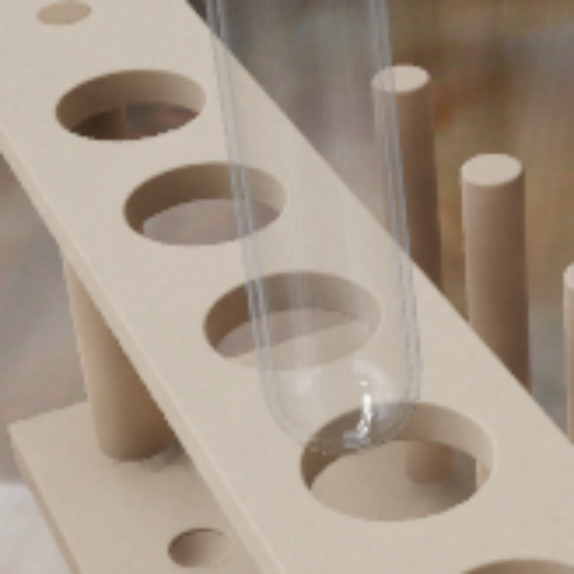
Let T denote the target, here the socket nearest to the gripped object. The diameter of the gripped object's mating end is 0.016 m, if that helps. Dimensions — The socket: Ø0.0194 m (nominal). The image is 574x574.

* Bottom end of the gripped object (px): [349, 441]
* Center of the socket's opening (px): [398, 458]
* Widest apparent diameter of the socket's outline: 193 px
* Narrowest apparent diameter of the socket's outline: 118 px
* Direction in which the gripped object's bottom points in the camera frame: [0.05, 0.85, 0.53]
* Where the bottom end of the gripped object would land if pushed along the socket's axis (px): [350, 453]

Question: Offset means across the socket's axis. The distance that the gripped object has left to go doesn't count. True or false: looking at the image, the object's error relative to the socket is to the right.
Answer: False

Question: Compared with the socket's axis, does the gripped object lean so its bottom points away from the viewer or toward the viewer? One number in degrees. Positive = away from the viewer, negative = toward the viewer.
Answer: -3.1

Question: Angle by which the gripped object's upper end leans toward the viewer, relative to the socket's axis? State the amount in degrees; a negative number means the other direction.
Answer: -3.1

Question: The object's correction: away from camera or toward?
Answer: Toward the camera.

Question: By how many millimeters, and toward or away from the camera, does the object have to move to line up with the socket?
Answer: 1.5 mm toward the camera.
